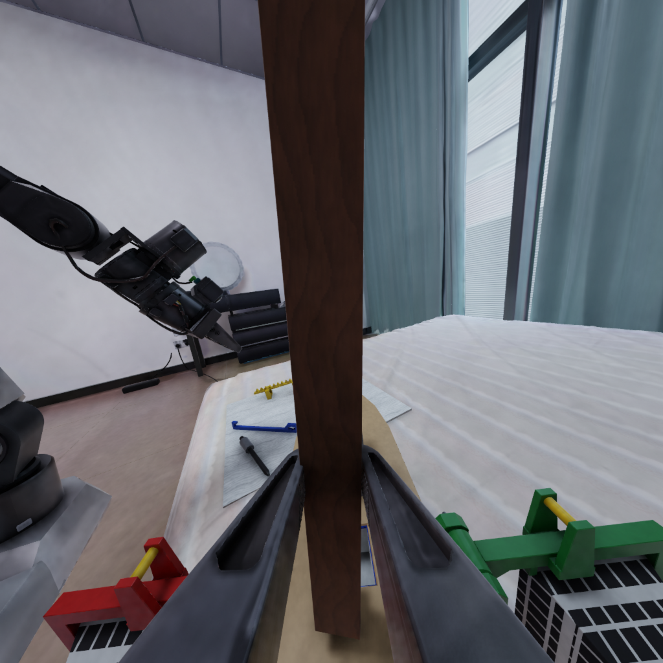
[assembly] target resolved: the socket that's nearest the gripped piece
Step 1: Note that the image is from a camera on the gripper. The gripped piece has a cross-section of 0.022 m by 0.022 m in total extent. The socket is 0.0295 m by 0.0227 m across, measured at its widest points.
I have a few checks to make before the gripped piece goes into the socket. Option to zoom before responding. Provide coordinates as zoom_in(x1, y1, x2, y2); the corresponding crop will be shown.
zoom_in(240, 443, 460, 663)
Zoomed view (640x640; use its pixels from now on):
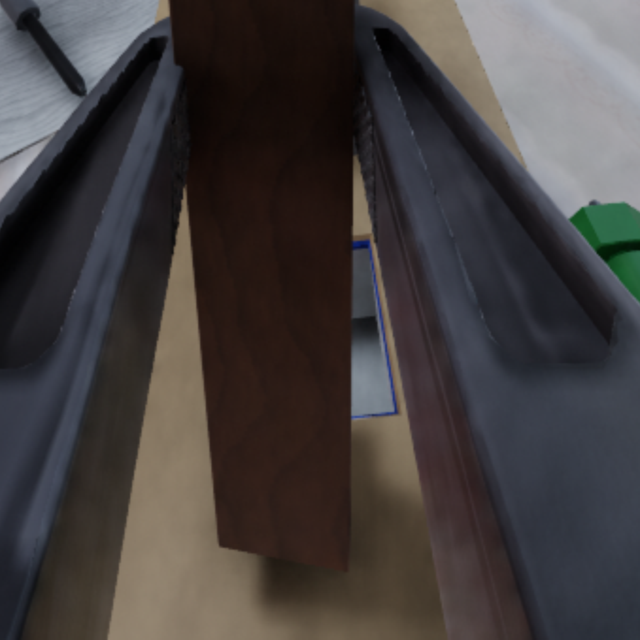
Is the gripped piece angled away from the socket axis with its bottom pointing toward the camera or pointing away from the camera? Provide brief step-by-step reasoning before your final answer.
Bottom at [289, 462]
50 mm back along its center line: [282, 272]
If it were straight, that would be at [252, 264]
The difference has a component of 15.2 px toward the camera
At about 7.33 px/mm, that's 15.2 / 7.33 = 2.1 mm
Its tail end leans asin(2.1 / 50) = 2° that way, so its bottom points away from the camera
=> away
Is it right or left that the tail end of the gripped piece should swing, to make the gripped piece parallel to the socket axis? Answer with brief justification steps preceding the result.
Bottom at [289, 462]
50 mm back along its center line: [282, 272]
If it were straight, that would be at [252, 264]
The difference has a component of 29.2 px right
At about 6.21 px/mm, that's 29.2 / 6.21 = 4.7 mm
Its tail end leans asin(4.7 / 50) = 5° that way, so its bottom points left
=> left
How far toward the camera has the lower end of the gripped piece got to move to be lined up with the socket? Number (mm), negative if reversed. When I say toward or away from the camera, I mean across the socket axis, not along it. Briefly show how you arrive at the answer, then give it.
Bottom at [289, 462], socket at [331, 319]
Gap along the axis ≈ 11.9 mm
Pushed straight in, it lands at [296, 503]
Its miss has a component of 164.6 px toward the camera
Scale that way ≈ 6.8 px/mm
Offset = 164.6 / 6.8 = 24.2 mm
=> -24.2
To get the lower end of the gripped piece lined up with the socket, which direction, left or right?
right
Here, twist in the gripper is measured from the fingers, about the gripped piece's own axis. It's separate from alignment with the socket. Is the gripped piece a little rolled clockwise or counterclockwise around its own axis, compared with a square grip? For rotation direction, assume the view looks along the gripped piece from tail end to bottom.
clockwise
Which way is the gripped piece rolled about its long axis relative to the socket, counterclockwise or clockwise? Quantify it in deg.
8 deg clockwise
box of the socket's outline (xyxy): [277, 235, 399, 426]
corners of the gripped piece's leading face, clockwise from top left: [241, 371], [347, 387], [348, 576], [220, 551]
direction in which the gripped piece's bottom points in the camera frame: [0.03, 0.97, 0.26]
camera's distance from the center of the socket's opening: 20.2 cm
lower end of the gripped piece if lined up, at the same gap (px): [325, 282]
